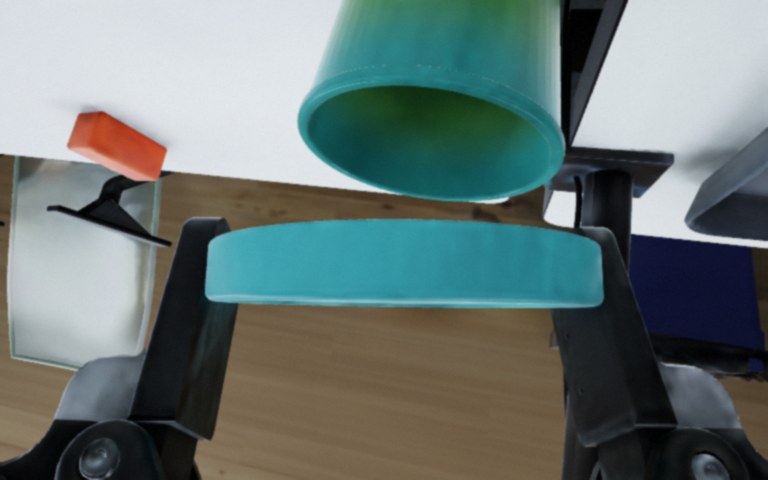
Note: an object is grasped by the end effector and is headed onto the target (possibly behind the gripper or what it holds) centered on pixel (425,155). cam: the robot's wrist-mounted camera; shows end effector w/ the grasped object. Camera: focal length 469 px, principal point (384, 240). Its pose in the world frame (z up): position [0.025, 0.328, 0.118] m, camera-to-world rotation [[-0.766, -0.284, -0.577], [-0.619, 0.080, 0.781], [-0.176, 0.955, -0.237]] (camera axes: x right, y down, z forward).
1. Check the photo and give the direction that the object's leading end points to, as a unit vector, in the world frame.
[0.18, 0.03, -0.98]

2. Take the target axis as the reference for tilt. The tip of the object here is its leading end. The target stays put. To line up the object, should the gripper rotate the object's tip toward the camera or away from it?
Rotate the tip 5° away from the camera.

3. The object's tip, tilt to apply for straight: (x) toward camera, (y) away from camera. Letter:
y

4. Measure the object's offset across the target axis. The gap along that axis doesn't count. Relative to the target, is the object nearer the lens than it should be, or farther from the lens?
Nearer

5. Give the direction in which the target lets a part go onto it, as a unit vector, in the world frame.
[0.00, 0.00, -1.00]

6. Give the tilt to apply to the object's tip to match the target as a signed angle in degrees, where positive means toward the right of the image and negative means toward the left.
+9°

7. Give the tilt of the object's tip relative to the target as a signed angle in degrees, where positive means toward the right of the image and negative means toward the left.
-9°

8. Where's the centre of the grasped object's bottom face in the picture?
(401, 254)

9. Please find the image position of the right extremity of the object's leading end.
(584, 256)

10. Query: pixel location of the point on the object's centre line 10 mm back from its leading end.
(400, 304)

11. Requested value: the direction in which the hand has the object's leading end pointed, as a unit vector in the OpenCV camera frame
[0.02, -0.99, 0.15]

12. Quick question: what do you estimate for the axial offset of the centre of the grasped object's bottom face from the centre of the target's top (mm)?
30.8 mm

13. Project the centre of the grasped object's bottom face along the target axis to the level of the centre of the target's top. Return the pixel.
(425, 116)

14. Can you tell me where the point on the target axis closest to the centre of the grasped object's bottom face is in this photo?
(405, 272)
